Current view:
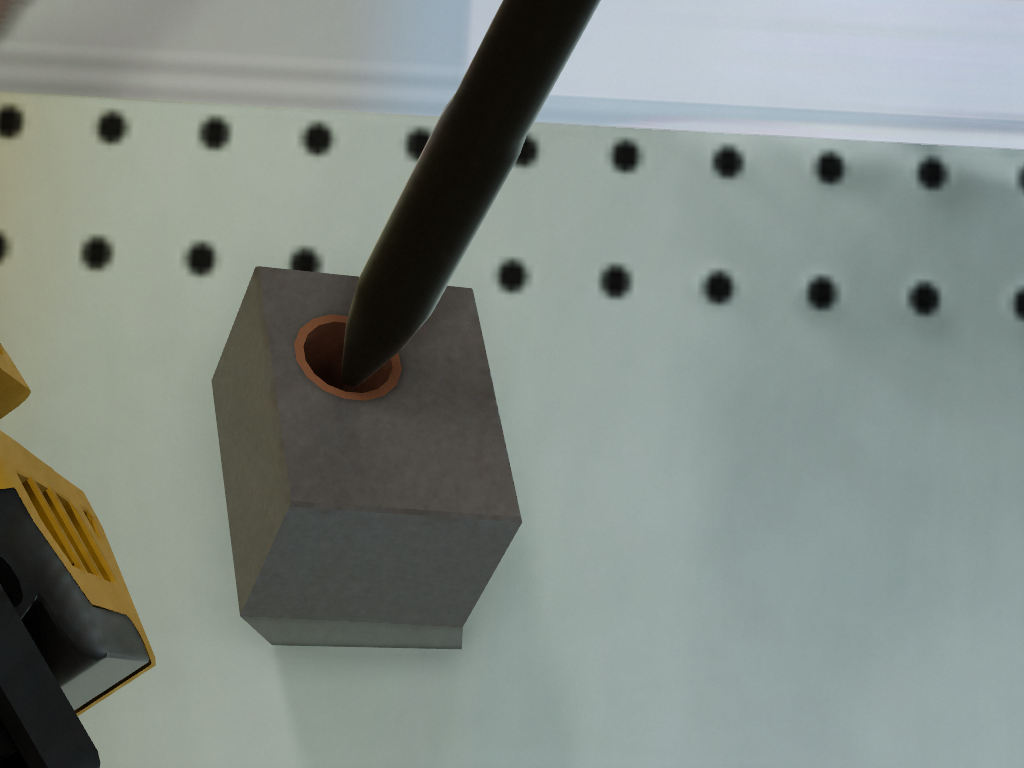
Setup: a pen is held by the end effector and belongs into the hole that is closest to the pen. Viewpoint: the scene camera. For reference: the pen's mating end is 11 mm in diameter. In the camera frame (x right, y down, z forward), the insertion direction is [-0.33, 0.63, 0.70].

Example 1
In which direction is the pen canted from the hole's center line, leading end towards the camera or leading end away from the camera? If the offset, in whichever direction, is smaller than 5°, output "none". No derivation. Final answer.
none
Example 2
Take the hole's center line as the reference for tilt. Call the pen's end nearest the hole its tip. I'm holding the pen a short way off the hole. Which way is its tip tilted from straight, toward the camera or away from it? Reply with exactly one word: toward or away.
toward
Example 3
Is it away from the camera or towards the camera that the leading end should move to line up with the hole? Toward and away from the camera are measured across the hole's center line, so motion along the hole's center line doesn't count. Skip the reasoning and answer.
Away
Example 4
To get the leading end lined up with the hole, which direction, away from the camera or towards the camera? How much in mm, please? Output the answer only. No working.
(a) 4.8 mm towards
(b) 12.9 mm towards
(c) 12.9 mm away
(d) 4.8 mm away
d
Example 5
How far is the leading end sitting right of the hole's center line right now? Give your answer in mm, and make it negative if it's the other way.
1.7
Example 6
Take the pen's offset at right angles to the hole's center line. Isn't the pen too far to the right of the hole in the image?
Yes
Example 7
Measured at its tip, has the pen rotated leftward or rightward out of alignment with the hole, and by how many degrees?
Leftward, 2°
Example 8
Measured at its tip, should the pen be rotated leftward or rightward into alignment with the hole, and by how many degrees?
Rightward, 2°
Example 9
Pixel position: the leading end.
(351, 378)
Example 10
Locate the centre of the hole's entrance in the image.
(348, 357)
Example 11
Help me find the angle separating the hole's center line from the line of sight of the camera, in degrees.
44
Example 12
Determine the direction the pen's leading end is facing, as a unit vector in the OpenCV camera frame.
[-0.38, 0.65, 0.66]
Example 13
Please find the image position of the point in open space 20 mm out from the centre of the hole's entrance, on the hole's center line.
(389, 264)
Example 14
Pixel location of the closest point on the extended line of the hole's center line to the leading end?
(350, 351)
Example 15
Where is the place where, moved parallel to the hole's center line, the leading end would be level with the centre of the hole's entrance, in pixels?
(348, 383)
